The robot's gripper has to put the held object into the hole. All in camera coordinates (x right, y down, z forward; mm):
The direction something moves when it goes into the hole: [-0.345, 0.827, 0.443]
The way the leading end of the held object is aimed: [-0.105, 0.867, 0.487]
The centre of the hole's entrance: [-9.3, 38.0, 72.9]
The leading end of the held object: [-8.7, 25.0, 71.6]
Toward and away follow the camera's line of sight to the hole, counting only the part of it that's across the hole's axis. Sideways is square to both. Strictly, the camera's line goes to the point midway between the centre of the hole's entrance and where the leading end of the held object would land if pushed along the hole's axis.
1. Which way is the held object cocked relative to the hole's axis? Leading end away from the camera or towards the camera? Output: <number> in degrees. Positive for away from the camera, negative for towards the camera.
+5

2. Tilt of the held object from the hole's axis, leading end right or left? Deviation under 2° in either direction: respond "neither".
Right

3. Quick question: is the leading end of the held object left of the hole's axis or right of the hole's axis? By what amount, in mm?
Left, 5 mm

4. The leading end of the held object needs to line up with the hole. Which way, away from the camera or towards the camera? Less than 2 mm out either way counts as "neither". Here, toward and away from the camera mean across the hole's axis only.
Towards
